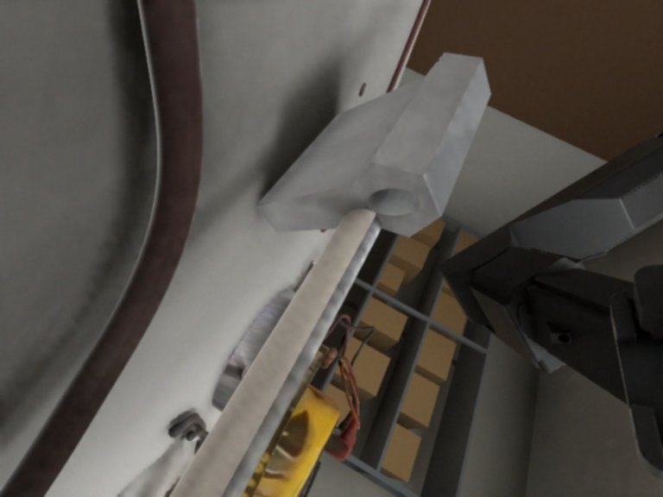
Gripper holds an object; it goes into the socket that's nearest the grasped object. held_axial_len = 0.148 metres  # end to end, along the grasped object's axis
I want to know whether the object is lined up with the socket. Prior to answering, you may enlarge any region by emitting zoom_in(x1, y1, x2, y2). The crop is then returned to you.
zoom_in(260, 160, 510, 410)
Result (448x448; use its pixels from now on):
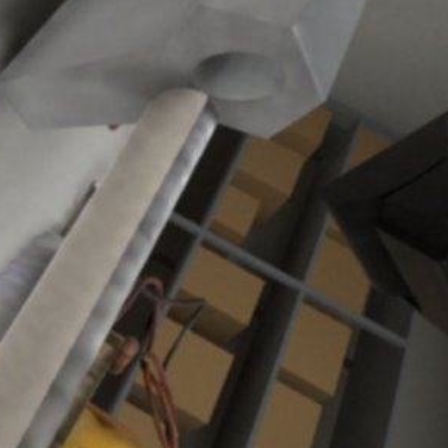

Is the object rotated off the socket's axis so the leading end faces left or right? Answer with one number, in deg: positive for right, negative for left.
-1

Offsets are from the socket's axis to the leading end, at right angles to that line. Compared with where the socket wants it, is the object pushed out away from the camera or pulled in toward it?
Pushed out

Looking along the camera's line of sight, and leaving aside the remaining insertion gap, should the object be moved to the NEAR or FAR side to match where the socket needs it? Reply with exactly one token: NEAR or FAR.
NEAR

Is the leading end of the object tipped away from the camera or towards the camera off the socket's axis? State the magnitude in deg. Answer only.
Away, 1°

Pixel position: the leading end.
(186, 101)

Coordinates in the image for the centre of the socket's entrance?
(236, 77)

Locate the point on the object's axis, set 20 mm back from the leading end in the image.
(113, 226)

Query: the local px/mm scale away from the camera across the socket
6.3

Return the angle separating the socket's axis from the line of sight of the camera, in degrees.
45°

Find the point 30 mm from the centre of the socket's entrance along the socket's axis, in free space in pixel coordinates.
(115, 298)

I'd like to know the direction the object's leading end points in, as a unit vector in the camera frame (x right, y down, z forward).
[0.44, -0.72, 0.54]

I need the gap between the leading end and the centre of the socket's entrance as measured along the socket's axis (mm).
0.7 mm

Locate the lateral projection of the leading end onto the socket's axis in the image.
(233, 81)

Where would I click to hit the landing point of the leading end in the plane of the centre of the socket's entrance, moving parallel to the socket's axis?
(188, 97)
